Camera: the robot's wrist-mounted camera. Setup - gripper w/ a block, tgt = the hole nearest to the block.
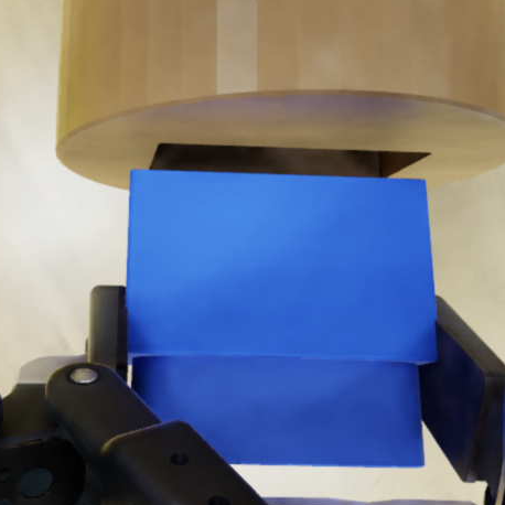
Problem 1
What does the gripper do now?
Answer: Tilt the block's back end 7° to the far side, pivoting on its leading end. Roll it 3° clockwise, as seen from its back end. Shift the block 3.5 mm right and 11.9 mm to the far side. Then slide it straight in.

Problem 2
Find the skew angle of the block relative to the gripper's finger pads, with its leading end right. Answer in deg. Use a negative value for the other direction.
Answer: 0

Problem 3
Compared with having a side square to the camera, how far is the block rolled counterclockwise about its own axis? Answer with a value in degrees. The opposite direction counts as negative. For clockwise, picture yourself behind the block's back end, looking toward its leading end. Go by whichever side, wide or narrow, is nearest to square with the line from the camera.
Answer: -10

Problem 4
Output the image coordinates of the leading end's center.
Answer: (266, 195)

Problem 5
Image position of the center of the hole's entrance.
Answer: (281, 163)

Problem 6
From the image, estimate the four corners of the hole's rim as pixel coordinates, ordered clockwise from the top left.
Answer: (158, 142), (433, 152), (380, 180), (147, 173)

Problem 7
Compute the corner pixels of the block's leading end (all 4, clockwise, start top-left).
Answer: (130, 168), (427, 179), (380, 217), (129, 209)

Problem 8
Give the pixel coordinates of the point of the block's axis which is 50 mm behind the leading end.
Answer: (270, 420)

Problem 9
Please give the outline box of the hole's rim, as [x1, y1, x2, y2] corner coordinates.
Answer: [147, 142, 433, 180]

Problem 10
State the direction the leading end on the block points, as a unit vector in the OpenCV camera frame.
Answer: [0.02, -0.96, 0.29]

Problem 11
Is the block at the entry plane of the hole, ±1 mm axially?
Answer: No

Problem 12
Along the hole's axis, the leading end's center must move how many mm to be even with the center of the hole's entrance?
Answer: 10.2 mm

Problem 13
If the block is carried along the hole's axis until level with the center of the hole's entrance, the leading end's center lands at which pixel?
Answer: (266, 152)

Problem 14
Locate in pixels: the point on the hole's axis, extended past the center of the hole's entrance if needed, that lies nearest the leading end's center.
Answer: (281, 204)

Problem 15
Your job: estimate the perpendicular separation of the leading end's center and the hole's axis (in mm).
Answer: 12.4 mm

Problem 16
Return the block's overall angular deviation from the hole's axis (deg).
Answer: 7°
